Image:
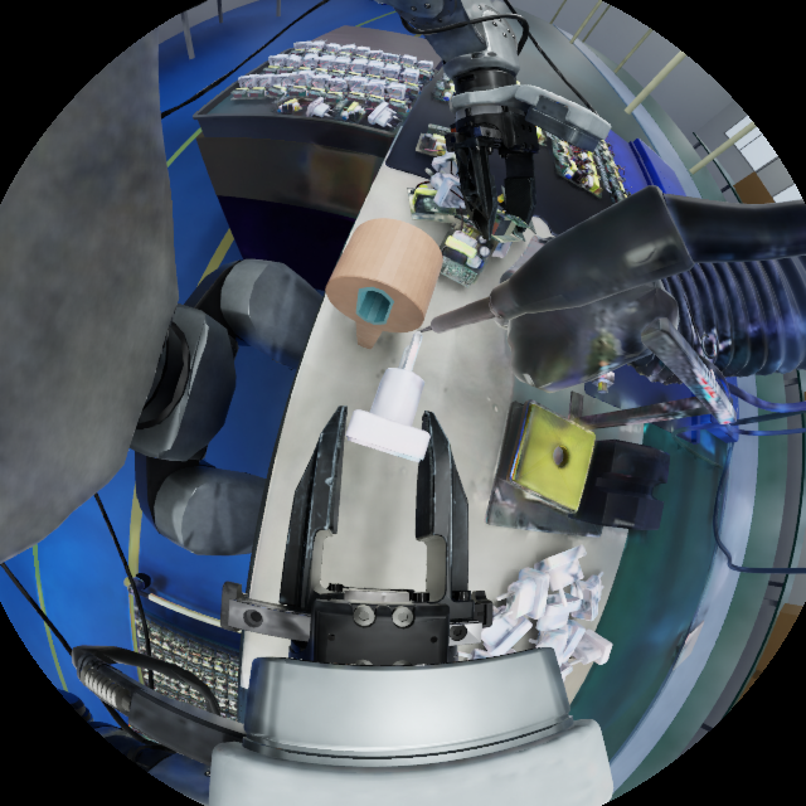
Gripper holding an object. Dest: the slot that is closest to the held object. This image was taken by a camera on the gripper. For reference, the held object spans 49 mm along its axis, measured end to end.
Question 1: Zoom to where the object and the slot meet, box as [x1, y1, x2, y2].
[280, 180, 600, 500]
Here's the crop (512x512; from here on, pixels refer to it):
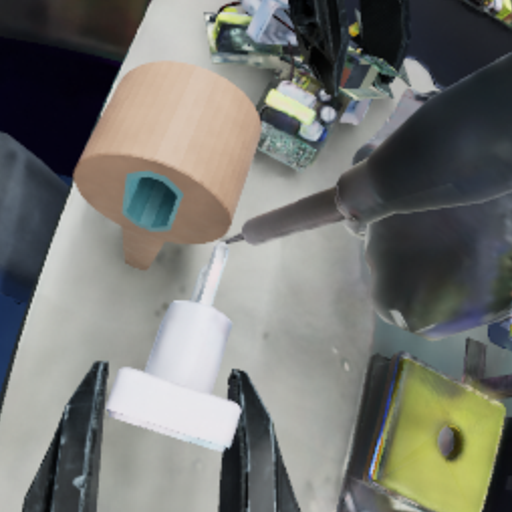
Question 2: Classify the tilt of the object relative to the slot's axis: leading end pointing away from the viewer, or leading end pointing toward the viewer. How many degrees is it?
toward, 2°
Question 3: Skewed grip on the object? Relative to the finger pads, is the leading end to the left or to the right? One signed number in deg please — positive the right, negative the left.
13
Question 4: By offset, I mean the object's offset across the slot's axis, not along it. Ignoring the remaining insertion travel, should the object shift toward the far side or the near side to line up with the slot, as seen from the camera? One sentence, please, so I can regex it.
It should shift toward the far side.
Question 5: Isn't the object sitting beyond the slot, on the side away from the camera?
No
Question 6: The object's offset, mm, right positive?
23.7 mm
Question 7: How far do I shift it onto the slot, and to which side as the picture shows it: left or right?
23.7 mm to the left
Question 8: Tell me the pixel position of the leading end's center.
(215, 255)
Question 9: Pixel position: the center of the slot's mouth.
(150, 204)
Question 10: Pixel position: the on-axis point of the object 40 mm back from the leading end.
(168, 399)
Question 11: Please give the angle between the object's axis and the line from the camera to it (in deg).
68°
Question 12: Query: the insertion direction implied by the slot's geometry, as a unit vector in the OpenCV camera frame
[0.30, -0.93, 0.20]
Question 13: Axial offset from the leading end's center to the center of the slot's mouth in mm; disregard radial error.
24.2 mm
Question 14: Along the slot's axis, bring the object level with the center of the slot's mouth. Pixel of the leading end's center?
(239, 182)
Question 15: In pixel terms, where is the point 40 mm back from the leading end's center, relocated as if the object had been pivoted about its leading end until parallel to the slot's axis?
(168, 399)
